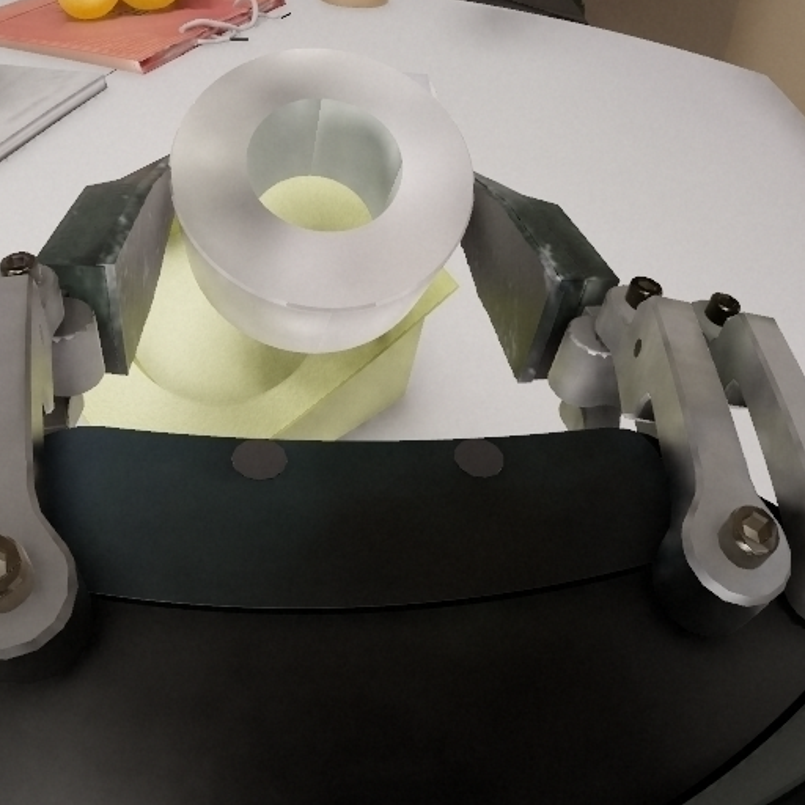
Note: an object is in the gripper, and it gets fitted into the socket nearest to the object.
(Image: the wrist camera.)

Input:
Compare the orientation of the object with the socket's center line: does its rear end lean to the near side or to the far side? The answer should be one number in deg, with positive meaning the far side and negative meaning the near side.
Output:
+4
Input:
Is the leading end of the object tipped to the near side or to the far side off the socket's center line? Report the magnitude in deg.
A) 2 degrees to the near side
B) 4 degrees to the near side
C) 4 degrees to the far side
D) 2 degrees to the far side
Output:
B
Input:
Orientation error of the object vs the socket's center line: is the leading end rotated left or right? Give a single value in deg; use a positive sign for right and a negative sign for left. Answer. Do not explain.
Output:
0
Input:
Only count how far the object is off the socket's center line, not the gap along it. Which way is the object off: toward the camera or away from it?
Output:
Away from the camera, 9 mm.
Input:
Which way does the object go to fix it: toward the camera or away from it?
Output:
Toward the camera, 9 mm.
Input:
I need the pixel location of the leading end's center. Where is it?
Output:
[311, 230]
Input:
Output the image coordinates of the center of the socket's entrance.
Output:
[217, 296]
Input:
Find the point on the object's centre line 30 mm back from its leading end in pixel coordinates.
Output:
[323, 167]
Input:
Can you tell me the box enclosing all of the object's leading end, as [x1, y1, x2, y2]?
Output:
[185, 128, 433, 353]
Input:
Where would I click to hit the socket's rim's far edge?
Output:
[222, 199]
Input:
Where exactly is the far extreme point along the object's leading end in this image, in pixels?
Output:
[309, 127]
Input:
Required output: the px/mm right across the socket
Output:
3.3
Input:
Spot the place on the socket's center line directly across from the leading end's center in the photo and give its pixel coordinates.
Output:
[208, 261]
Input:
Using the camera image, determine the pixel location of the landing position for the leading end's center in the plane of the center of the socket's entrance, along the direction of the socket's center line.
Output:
[301, 270]
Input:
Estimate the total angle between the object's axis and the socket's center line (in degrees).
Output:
4 degrees
